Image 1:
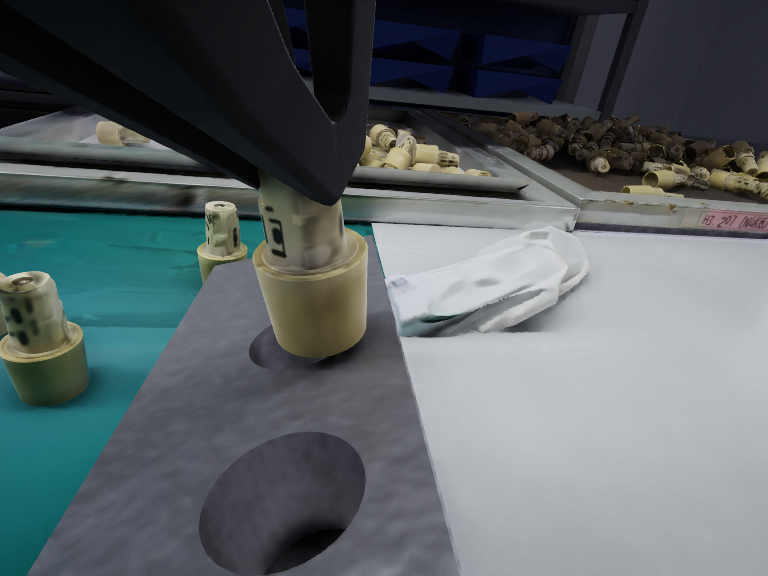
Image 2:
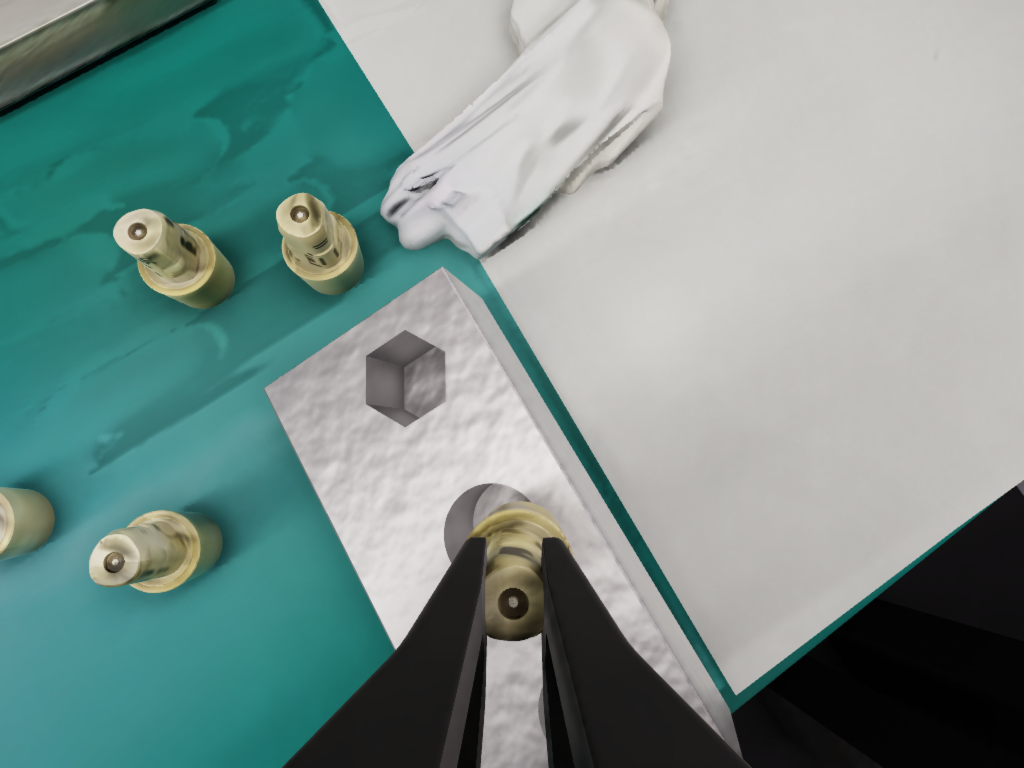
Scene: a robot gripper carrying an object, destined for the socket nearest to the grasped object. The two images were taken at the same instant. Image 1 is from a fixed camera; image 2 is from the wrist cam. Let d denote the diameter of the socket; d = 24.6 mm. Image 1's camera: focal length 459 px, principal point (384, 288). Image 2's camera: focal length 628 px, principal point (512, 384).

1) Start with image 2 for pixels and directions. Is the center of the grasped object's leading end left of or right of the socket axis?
Right

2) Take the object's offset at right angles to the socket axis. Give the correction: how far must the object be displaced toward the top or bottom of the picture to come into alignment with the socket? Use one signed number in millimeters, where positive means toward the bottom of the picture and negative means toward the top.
-1.2 mm

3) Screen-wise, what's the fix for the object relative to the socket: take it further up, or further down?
Take it further up on the screen.

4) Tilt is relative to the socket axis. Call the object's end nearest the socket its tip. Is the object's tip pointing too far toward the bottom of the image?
No
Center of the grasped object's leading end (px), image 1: (321, 327)
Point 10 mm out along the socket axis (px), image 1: (290, 299)
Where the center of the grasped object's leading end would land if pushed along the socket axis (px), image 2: (524, 542)

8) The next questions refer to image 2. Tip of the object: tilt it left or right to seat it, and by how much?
Right by 10°

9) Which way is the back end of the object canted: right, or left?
It's canted right.
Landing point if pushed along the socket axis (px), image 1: (325, 343)
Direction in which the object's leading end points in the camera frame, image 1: [0.03, 0.84, 0.55]
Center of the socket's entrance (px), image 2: (493, 536)
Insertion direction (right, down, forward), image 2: [0.23, 0.09, 0.97]
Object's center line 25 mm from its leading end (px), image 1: (307, 223)
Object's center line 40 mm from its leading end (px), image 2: (511, 603)
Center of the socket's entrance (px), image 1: (301, 337)
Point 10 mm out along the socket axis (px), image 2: (481, 543)
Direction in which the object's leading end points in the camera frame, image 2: [0.05, 0.03, 1.00]
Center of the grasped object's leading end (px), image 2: (520, 545)

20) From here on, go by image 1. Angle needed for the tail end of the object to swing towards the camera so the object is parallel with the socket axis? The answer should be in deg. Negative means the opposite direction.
-9

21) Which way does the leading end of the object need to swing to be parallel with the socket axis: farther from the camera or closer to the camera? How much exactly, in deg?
Closer, 9 deg

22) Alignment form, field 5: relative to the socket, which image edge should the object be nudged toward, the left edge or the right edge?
Left edge

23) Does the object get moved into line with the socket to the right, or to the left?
left
